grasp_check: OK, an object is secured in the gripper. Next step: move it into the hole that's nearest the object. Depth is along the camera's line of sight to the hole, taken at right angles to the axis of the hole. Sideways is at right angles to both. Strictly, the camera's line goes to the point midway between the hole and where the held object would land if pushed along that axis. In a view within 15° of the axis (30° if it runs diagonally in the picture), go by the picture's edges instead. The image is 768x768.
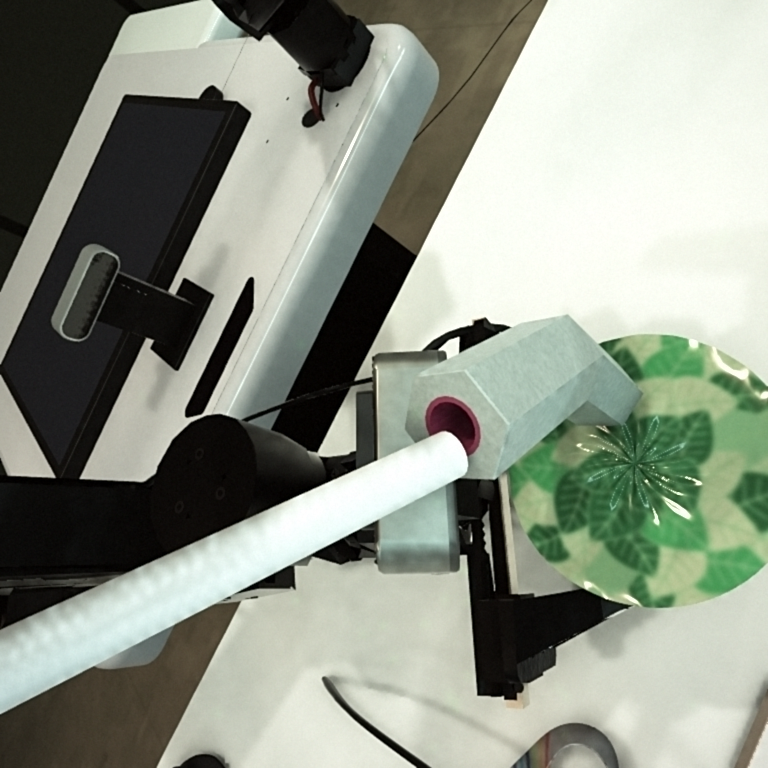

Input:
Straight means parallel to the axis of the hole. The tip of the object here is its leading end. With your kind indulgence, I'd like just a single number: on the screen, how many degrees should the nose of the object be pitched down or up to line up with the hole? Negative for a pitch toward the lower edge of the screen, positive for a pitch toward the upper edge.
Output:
+8°
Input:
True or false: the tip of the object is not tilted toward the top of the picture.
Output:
True
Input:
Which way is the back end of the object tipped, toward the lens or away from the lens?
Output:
Away from the lens
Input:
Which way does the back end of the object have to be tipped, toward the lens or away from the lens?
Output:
Toward the lens
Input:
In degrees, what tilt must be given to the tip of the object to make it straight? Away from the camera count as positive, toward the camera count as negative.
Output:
+13°
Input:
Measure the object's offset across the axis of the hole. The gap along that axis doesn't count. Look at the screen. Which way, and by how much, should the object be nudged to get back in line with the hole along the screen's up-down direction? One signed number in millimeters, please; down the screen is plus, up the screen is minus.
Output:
-5 mm
